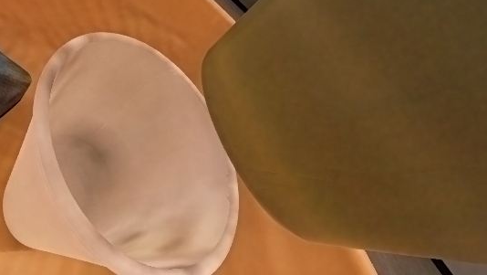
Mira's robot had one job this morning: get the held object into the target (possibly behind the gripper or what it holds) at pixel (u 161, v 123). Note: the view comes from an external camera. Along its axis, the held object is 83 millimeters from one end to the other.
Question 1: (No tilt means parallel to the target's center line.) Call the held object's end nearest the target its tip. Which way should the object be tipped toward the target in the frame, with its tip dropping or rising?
dropping

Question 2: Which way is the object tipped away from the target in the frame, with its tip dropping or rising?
rising

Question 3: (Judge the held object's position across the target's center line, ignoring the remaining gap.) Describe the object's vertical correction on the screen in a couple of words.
Move it up

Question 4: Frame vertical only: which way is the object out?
Toward the bottom

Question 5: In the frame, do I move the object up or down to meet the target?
up

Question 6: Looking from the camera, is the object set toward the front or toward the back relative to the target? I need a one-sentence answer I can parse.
It is set toward the back.
